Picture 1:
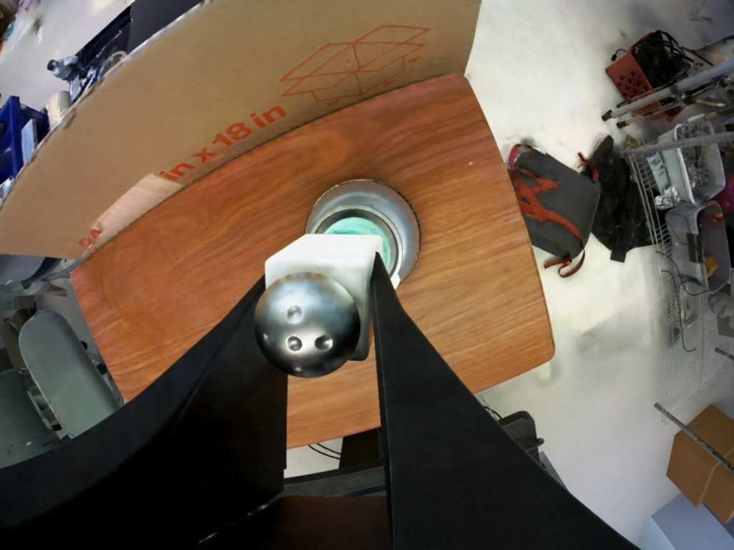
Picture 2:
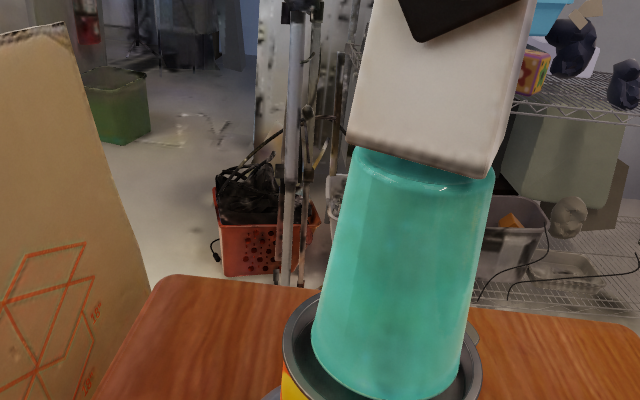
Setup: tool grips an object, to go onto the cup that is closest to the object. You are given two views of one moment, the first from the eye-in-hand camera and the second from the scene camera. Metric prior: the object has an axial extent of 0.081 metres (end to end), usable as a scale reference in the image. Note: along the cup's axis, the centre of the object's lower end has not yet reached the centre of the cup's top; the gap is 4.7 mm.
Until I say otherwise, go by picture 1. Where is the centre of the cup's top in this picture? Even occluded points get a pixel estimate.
(342, 270)
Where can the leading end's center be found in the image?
(342, 272)
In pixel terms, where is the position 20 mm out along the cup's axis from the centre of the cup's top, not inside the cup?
(337, 279)
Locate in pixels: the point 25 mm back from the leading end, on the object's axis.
(334, 285)
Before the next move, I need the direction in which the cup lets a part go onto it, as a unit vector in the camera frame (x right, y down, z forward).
[0.04, -0.18, 0.98]
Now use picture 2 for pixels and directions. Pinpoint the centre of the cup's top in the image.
(424, 156)
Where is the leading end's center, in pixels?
(428, 140)
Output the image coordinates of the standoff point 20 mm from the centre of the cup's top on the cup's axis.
(439, 83)
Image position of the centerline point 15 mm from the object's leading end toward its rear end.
(440, 84)
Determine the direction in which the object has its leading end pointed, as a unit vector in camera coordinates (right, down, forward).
[-0.11, 0.87, 0.48]
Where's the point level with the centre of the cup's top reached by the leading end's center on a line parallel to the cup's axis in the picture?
(424, 156)
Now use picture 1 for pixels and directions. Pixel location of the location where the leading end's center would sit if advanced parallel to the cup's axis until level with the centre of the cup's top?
(343, 271)
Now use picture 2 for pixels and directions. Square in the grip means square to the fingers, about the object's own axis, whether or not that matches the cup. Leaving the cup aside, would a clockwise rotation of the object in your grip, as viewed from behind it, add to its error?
Yes
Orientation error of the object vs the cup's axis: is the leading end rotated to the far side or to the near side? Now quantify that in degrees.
1° to the far side
